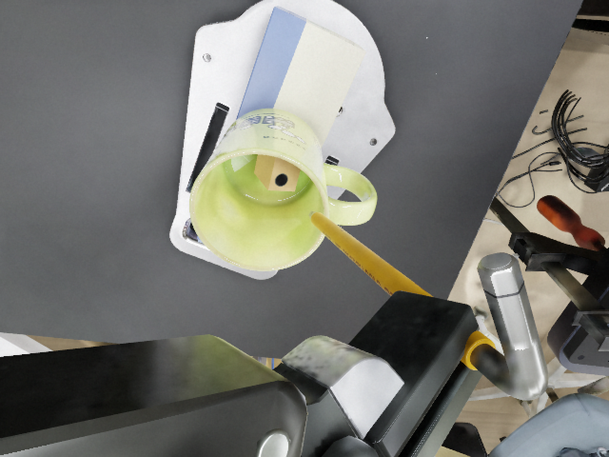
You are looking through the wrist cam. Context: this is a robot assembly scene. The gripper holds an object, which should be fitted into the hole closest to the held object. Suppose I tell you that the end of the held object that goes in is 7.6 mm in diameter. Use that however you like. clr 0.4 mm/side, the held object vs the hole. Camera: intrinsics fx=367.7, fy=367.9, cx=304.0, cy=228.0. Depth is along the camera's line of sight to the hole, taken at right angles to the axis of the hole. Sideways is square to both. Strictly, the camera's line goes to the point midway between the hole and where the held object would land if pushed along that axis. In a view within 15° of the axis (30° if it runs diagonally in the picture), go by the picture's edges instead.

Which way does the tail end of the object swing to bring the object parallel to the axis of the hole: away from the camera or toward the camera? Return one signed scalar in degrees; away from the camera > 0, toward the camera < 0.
23
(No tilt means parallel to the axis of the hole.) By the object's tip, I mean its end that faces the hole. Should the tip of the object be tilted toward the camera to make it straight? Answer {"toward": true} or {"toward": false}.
{"toward": true}
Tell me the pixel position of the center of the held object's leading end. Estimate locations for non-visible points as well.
(312, 214)
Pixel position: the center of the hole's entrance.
(281, 180)
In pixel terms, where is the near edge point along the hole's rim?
(277, 176)
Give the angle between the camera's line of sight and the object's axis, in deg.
19°
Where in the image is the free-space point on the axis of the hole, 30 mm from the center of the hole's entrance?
(300, 201)
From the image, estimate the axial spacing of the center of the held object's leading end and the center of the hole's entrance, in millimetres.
43.7 mm
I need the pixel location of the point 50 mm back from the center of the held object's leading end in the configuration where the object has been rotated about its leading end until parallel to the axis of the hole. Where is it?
(358, 267)
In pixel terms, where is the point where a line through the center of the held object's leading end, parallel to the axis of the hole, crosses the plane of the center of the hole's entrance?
(282, 181)
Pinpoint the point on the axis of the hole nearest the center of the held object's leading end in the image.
(310, 213)
